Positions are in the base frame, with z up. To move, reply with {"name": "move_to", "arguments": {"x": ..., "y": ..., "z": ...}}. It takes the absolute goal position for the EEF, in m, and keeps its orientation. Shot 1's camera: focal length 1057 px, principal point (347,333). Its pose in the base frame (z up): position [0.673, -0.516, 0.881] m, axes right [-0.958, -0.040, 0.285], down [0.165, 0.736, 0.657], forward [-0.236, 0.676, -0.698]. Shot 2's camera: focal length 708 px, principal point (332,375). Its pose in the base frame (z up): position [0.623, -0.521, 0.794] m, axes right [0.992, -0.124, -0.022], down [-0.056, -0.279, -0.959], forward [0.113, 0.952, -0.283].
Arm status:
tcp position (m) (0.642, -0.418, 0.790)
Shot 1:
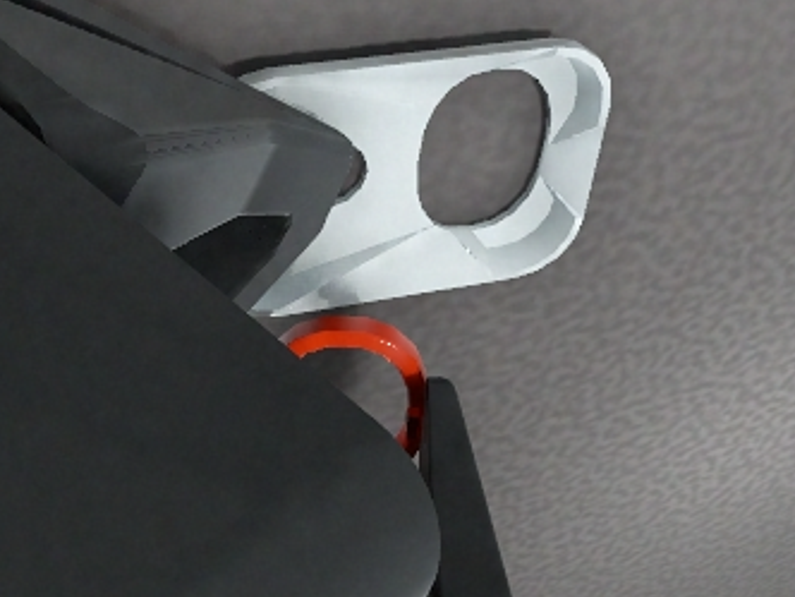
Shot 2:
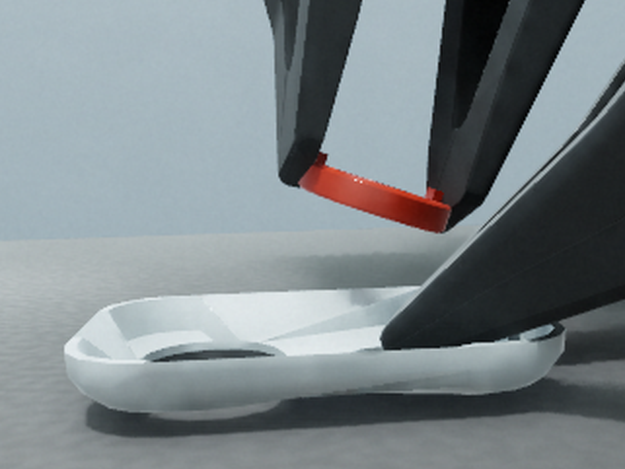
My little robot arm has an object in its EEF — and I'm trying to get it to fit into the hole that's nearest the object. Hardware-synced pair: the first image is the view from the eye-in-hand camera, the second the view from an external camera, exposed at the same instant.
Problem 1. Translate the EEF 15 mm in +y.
{"name": "move_to", "arguments": {"x": 0.642, "y": -0.403, "z": 0.790}}
